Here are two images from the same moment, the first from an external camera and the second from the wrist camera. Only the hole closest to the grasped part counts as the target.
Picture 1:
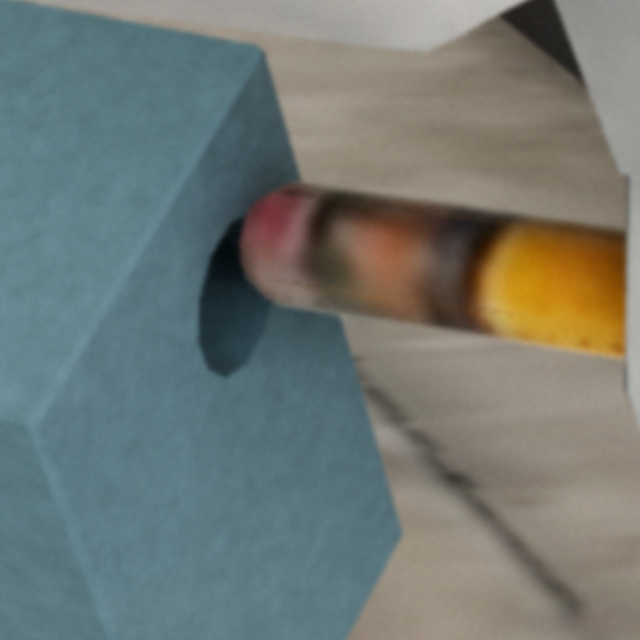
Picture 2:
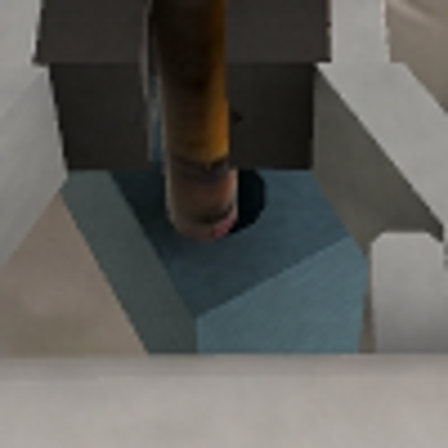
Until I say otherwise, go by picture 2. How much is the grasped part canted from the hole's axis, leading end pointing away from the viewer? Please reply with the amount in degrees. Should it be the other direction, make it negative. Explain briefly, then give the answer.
If it were straight, the grasped part would be seen about 33° from end-on
It's seen about 29° from end-on
Its tail end leans 33 - 29 = 4° toward the viewer, so its leading end points away from the viewer
=> +4

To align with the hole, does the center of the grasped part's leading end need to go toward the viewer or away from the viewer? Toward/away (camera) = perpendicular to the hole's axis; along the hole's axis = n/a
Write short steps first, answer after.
Picture 2: leading end at x=203, y=217, hole at x=221, y=195
Picture 1: leading end at x=261, y=239, hole at x=237, y=294
Let g be the gap along the axis, d the offset away from picture 2's camera, and s the offset to the right in picture 2
s ≈ -2.3 mm
In picture 2 it looks -2.4 mm out along the axis: 0.55 g + 0.83 d + 0.01 s = -2.4
In picture 1 it looks 0.7 mm out along the axis: 0.9 g + 0.19 d - 0.38 s = 0.7
Solving: g = 0.5 mm, d = -3.2 mm
=> Away
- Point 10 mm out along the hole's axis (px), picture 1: x=372, y=324
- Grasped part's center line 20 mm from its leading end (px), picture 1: x=533, y=280
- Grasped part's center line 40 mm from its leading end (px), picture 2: x=192, y=15
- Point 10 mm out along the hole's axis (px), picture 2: x=219, y=146
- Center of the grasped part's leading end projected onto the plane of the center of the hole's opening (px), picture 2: x=204, y=219
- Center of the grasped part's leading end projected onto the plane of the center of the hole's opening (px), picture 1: x=254, y=238

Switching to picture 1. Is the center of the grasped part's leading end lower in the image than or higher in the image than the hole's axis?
Higher

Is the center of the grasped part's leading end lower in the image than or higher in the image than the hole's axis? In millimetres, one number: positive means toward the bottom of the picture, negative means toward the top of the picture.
-3.9
